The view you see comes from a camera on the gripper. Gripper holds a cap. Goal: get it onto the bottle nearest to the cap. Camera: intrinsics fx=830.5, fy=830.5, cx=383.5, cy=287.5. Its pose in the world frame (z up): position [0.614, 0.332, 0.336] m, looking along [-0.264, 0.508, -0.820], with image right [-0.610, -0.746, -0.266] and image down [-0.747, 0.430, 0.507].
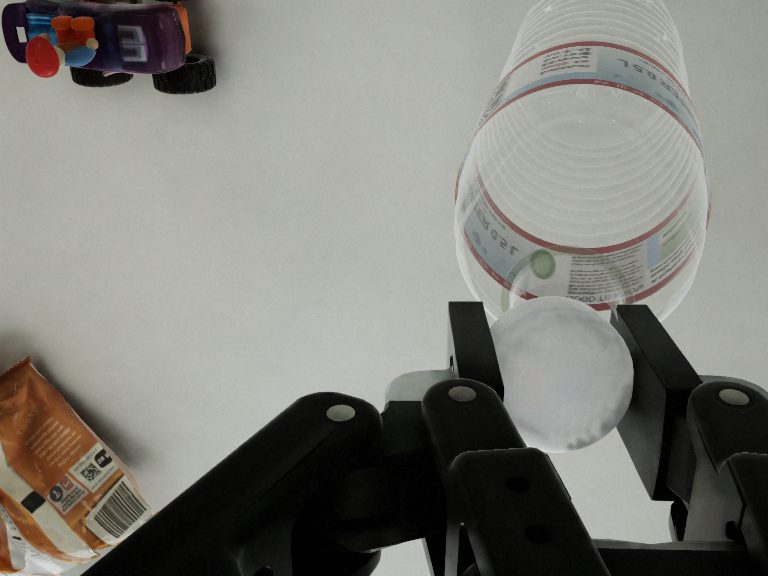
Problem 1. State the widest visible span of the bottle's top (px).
114 px
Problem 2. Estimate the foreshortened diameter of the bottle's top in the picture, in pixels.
92 px
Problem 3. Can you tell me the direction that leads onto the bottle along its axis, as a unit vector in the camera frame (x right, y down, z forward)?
[0.27, -0.51, 0.82]
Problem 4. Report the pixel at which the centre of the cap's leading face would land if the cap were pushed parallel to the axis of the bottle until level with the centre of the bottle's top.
x=553, y=343
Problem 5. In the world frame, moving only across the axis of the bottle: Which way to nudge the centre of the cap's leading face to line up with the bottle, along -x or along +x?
+x
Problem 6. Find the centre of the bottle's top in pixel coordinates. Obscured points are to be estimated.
x=561, y=330
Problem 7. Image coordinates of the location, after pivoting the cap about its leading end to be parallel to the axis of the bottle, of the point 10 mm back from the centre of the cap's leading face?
x=543, y=398
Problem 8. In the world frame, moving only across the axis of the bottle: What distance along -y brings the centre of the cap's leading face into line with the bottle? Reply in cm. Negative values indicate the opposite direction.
0.31
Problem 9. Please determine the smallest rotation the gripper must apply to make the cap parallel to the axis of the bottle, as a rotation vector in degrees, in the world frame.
[-24, -8, 0]
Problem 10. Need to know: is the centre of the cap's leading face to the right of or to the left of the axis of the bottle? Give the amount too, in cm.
Left, 0.11 cm
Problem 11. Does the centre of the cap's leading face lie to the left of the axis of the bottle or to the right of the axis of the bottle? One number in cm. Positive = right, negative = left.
-0.11
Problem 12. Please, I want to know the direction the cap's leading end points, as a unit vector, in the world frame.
[-0.14, 0.41, -0.90]
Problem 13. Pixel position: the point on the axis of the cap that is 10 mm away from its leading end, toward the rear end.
x=559, y=381
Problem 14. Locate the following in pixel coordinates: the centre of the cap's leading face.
x=549, y=366
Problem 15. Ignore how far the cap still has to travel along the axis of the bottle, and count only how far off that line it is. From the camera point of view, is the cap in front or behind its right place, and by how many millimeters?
Behind, 3.4 mm
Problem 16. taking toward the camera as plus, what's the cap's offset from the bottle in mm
-3.4 mm
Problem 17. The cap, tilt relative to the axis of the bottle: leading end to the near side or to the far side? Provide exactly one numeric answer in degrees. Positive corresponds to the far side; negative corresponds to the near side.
22.7
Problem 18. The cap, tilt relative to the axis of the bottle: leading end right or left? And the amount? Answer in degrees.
Left, 12.5°
